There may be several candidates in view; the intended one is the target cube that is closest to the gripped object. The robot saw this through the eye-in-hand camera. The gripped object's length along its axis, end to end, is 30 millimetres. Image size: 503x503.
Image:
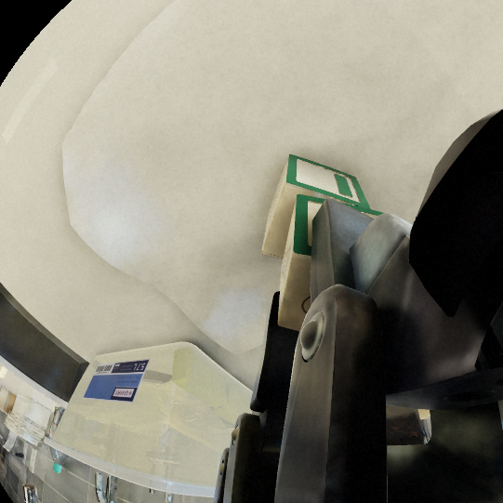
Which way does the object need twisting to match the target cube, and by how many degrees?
Clockwise, 8.1°
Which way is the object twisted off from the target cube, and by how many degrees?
Counterclockwise, 8.1°
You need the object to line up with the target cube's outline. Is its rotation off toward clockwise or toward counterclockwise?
It's off toward counterclockwise.
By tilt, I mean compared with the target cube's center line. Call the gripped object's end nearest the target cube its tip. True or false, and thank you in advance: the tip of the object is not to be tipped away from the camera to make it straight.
True
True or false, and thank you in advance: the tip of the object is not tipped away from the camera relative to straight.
False
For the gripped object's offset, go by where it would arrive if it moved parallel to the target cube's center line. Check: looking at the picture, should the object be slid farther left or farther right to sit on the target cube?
Farther left
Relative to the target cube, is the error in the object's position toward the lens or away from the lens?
Away from the lens
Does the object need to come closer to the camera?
Yes.
